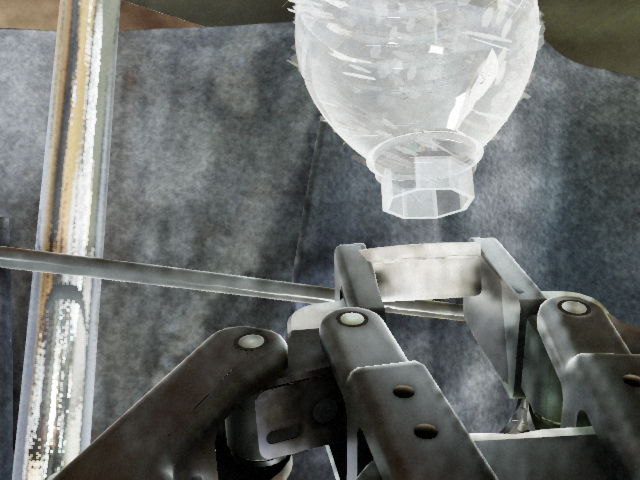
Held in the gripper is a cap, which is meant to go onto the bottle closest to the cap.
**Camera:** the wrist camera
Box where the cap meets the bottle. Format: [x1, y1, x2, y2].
[340, 90, 580, 330]
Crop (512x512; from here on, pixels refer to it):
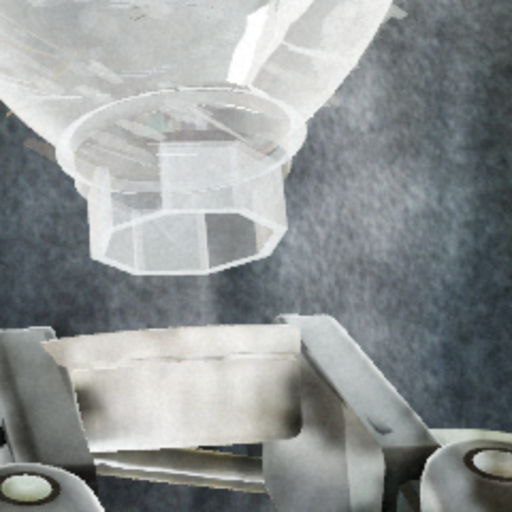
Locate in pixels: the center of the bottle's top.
[187, 243]
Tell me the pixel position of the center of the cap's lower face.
[166, 336]
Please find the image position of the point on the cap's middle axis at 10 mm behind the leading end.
[172, 427]
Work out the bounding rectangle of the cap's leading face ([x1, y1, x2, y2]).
[36, 324, 298, 347]
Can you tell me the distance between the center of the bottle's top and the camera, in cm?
17.8 cm
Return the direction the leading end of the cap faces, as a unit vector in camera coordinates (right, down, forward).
[-0.06, -1.00, 0.08]
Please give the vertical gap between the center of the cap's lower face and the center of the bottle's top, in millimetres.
14
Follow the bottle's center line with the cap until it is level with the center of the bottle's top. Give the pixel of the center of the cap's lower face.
[157, 220]
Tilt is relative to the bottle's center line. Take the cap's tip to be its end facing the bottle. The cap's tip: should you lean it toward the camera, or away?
away
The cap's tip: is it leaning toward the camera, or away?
toward
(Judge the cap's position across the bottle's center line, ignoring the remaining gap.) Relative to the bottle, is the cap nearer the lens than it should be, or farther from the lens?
Nearer
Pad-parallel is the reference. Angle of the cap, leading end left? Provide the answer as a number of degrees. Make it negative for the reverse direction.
0.7
